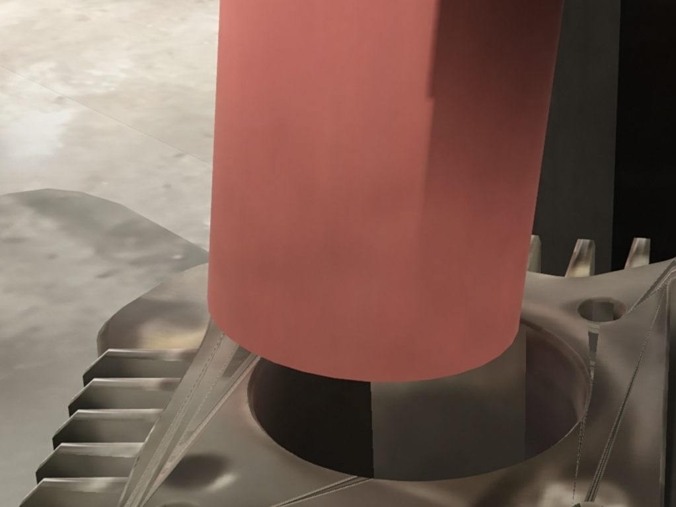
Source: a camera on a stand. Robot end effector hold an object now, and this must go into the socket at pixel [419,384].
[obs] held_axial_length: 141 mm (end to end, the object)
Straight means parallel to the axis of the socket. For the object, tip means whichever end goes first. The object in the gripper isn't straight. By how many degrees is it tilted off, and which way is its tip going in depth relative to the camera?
3°, tip toward the camera
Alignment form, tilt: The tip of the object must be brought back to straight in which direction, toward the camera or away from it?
The tip must be brought back 3° away from the camera.
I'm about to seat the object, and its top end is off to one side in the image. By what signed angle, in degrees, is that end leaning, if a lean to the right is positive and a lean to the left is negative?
6°
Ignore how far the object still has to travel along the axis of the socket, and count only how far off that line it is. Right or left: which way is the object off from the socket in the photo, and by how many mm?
Left, 7.7 mm
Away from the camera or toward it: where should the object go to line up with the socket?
Toward it
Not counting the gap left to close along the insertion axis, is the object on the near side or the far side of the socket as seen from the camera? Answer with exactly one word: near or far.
far
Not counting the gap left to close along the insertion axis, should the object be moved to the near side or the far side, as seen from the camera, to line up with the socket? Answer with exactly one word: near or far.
near
